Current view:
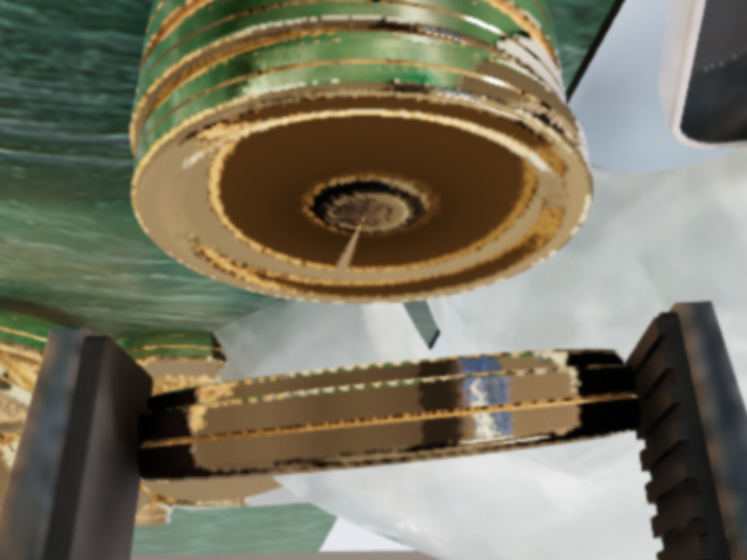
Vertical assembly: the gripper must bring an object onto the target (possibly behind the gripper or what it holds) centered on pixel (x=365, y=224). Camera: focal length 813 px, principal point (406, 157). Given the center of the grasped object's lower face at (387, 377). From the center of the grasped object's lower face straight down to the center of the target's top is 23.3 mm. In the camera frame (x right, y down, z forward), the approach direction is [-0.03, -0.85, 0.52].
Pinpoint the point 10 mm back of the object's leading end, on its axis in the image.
(393, 445)

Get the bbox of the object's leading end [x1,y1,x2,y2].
[146, 348, 621, 401]

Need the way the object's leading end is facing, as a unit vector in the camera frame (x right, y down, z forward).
[-0.10, -0.95, 0.31]

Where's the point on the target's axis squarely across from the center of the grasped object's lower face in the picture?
(366, 365)

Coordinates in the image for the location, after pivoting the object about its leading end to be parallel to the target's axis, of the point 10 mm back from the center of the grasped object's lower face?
(389, 444)

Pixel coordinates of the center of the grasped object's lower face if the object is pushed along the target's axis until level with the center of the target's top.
(385, 241)

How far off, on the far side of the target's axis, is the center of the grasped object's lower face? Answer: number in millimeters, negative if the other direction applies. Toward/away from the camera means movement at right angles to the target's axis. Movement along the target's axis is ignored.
6.6

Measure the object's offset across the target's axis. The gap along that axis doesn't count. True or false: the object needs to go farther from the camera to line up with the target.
False

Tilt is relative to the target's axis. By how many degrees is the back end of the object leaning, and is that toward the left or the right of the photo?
4°, toward the right.

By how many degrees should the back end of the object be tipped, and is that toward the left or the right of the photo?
4°, toward the left.

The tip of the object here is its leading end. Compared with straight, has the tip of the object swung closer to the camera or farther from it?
closer

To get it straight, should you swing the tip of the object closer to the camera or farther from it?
farther

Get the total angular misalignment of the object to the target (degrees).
14°
